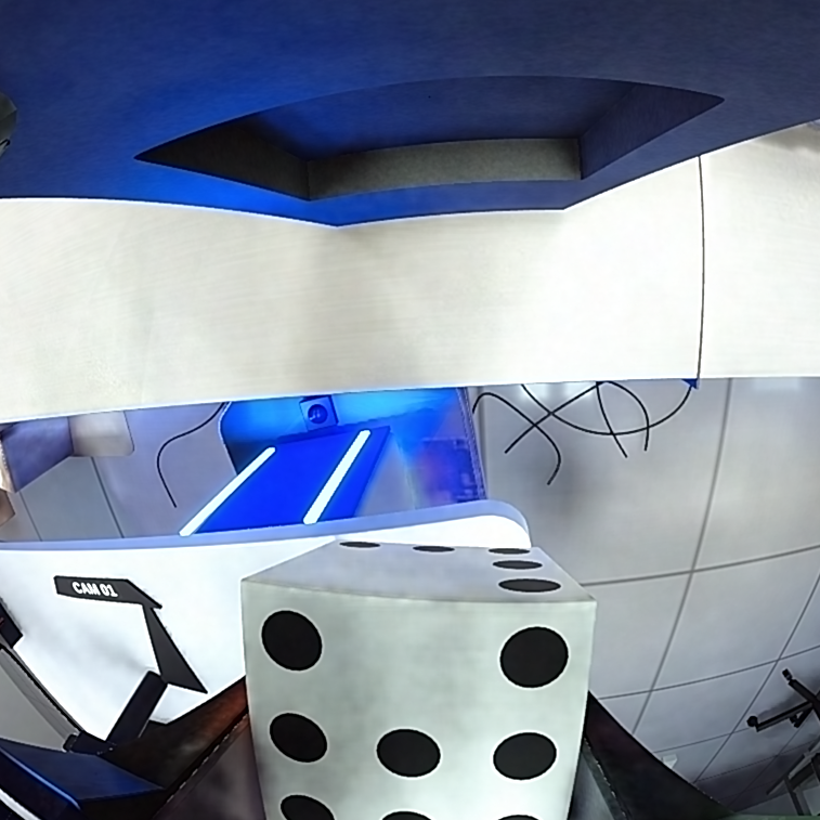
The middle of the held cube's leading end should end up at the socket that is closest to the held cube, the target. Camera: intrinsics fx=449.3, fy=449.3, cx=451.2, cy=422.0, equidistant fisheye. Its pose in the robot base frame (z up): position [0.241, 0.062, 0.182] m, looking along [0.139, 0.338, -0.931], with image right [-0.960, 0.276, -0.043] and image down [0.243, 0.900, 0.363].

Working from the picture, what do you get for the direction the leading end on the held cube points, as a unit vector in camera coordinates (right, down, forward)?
[0.03, -0.99, 0.13]
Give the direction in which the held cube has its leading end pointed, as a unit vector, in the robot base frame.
[-0.25, -0.84, -0.48]
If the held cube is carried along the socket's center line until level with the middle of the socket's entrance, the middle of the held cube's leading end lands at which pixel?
[384, 162]
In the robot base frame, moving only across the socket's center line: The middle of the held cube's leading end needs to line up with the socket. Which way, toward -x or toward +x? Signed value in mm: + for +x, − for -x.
-8
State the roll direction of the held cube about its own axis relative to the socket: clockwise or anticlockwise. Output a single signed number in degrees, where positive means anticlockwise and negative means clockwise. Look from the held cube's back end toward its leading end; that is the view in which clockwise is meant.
-0.4
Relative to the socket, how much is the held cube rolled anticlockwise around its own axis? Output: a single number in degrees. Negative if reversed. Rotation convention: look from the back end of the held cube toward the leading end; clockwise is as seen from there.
-0.4
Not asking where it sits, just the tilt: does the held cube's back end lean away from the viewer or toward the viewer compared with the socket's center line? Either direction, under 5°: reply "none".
Toward
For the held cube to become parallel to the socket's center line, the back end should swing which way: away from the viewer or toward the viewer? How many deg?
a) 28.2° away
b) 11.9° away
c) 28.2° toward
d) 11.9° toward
a
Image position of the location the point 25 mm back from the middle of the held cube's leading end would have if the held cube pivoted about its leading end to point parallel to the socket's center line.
[437, 638]
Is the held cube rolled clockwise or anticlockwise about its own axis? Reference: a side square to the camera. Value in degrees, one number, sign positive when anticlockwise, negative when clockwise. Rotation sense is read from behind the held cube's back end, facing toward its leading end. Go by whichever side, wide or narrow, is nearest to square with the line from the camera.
+4.8
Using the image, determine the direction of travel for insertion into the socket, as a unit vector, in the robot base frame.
[-0.21, -0.98, 0.00]
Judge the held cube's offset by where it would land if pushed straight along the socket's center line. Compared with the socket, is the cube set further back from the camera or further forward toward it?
Further back
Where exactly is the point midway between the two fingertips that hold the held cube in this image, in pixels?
[427, 674]
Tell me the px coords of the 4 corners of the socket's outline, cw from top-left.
[126, 158], [731, 98], [582, 180], [308, 202]
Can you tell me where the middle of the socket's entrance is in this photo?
[434, 154]
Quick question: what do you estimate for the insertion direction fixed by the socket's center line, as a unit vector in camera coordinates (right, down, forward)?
[-0.07, -0.93, -0.36]
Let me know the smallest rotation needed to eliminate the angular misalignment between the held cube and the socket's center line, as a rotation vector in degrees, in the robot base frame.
[-28, 6, 4]
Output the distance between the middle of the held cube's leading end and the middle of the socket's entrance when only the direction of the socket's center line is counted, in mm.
78
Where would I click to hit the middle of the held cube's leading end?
[427, 562]
